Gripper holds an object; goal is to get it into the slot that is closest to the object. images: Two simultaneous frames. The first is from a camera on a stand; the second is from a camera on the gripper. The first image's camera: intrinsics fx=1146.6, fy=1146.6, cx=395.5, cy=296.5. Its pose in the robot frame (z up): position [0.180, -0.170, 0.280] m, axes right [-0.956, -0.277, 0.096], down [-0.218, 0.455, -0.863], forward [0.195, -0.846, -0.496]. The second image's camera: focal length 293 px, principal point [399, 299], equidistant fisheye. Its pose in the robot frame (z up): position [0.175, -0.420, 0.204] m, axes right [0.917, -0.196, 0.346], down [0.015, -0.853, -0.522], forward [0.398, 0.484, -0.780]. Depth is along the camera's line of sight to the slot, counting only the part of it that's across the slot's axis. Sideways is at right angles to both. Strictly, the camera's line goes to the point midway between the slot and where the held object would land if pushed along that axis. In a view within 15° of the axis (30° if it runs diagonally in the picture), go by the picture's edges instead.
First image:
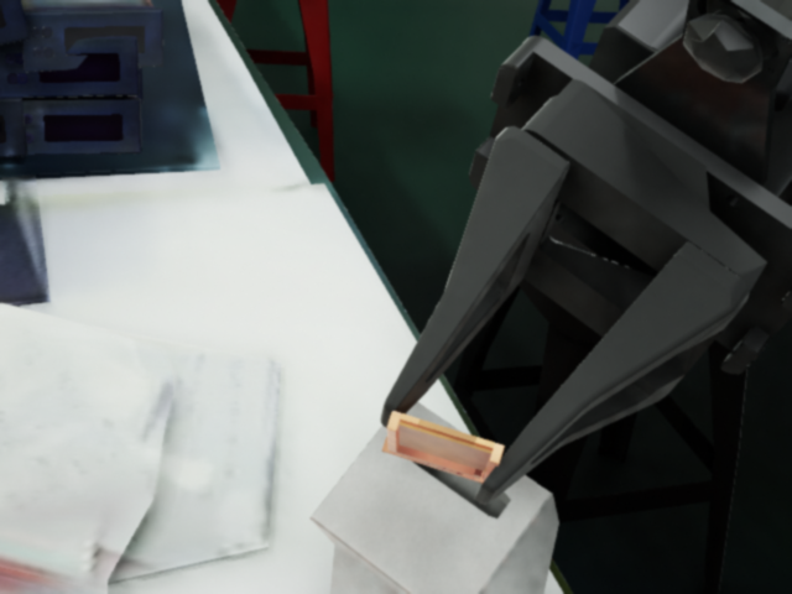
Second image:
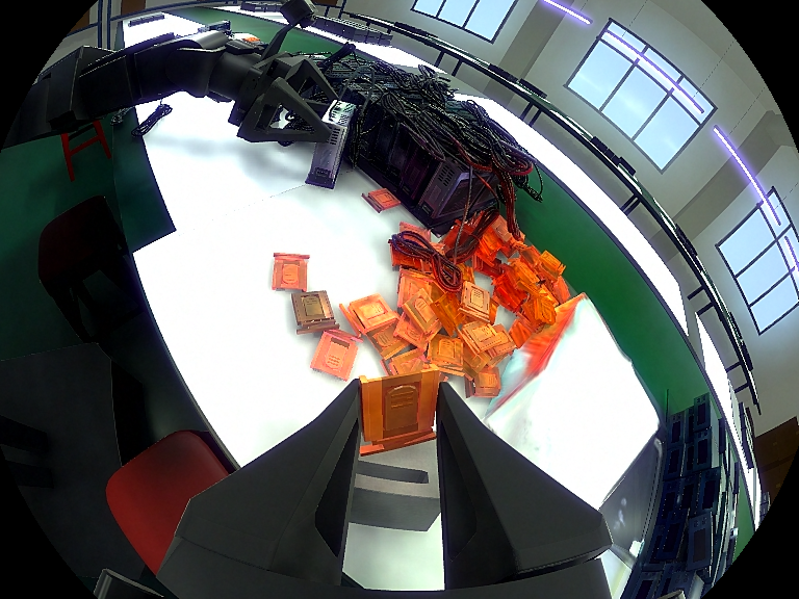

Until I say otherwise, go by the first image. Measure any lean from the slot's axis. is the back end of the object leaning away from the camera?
no
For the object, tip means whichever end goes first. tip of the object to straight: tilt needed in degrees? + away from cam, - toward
-11°
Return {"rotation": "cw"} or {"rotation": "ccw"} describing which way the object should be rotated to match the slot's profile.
{"rotation": "cw"}
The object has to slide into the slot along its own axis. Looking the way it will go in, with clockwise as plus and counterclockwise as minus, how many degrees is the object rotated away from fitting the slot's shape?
-20°
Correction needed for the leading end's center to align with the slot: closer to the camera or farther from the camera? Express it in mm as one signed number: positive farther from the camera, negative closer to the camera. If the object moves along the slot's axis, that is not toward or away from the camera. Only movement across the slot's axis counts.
1.1
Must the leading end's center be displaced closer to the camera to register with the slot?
no
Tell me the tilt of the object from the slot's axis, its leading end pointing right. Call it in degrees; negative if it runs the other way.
-6
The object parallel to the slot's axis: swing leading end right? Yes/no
yes
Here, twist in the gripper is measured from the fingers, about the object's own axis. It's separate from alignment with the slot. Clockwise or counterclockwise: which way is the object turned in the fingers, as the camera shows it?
counterclockwise
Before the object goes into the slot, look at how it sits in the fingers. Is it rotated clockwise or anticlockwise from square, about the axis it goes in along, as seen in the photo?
It's rotated anticlockwise from square.
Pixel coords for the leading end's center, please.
[440, 462]
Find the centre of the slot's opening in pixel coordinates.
[453, 473]
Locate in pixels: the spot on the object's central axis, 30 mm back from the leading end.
[444, 441]
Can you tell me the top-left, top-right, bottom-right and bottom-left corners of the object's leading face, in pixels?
[386, 437], [500, 473], [496, 487], [381, 451]
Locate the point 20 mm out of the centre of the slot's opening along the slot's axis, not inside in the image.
[443, 451]
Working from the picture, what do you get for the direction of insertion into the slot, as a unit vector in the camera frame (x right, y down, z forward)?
[0.18, 0.43, 0.88]
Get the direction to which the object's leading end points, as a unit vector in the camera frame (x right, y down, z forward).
[0.00, 0.31, 0.95]
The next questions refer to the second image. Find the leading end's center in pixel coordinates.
[398, 445]
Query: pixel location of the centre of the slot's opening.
[389, 472]
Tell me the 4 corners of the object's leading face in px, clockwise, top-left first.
[358, 449], [432, 433], [436, 439], [360, 456]
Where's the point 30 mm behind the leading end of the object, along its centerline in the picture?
[399, 387]
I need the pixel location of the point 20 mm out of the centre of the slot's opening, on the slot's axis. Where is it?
[400, 443]
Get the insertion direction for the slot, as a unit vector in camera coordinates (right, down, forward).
[-0.25, 0.93, 0.29]
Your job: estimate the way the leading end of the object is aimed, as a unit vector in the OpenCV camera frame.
[-0.02, 0.95, 0.30]
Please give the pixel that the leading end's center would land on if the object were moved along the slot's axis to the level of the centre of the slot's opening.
[389, 468]
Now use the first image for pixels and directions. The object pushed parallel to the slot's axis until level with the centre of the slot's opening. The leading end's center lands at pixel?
[449, 479]
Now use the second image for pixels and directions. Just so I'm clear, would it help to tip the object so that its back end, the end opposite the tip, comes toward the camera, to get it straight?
No
